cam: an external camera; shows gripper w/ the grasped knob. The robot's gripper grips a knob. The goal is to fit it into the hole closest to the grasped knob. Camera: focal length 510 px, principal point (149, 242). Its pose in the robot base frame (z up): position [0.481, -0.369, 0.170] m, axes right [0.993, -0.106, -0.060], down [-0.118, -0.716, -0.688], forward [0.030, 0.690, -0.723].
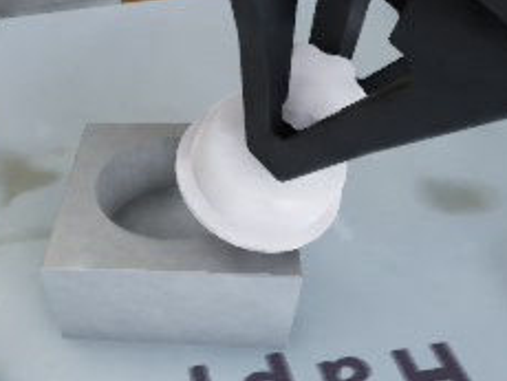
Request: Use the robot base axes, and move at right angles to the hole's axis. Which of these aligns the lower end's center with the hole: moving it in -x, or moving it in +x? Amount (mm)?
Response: -x, 24 mm
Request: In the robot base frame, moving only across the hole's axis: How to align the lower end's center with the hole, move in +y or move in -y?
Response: +y
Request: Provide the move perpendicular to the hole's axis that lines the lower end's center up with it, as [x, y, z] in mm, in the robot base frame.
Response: [-23.9, 19.8, 0.0]
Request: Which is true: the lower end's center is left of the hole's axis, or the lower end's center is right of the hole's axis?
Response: Right
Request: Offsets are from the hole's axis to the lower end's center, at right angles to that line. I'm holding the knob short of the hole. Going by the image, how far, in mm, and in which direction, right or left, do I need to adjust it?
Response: 28 mm, left
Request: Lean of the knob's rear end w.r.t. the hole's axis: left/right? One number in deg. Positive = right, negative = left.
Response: +14
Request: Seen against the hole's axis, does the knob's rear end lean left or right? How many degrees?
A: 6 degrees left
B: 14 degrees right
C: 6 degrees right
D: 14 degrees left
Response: B
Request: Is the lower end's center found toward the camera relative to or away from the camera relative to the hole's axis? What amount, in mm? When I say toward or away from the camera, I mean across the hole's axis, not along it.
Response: Toward, 14 mm
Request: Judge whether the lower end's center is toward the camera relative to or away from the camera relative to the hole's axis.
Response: Toward
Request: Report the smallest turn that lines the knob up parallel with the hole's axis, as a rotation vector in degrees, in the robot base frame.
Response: [-19, -11, 0]
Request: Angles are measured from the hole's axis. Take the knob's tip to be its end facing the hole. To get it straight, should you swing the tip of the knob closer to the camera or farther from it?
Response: closer
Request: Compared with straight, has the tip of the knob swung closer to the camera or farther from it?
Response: farther
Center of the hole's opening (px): (174, 182)
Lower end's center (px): (256, 177)
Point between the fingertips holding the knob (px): (292, 140)
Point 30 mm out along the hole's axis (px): (171, 110)
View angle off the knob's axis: 39 degrees
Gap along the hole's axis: 15 mm
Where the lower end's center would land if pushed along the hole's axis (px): (252, 212)
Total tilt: 21 degrees
